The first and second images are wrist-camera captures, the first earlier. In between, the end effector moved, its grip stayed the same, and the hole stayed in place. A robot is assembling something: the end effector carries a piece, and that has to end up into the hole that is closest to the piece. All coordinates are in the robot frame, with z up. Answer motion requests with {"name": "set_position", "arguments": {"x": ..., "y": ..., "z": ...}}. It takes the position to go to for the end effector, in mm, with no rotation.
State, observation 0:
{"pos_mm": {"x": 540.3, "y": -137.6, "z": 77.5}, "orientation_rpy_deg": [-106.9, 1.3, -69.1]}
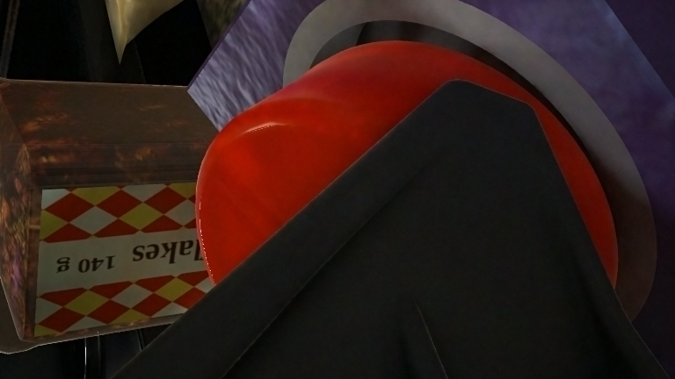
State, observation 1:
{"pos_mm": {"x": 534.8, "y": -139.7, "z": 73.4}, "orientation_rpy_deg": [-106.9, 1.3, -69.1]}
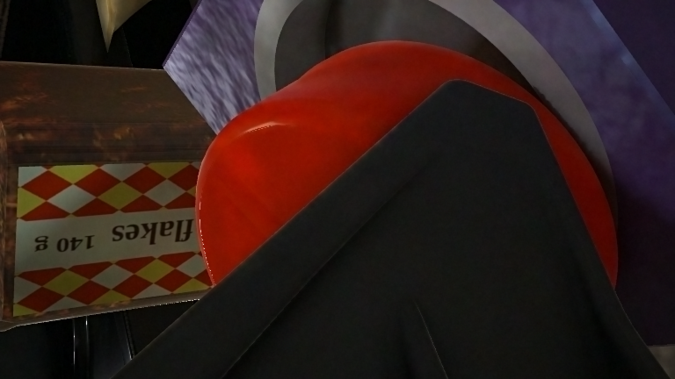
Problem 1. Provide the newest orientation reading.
[-106.9, 1.3, -69.1]
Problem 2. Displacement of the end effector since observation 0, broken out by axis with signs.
{"x": -5.5, "y": -2.1, "z": -4.1}
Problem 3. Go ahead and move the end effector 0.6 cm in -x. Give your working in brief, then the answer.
Now at {"x": 534.8, "y": -139.7, "z": 73.4}
Move by {"x": -6.0, "y": 0.0, "z": 0.0}
x: 534.8 - 6.0 = 528.8
y: -139.7 + 0.0 = -139.7
z: 73.4 + 0.0 = 73.4
Final answer: {"name": "set_position", "arguments": {"x": 528.8, "y": -139.7, "z": 73.4}}
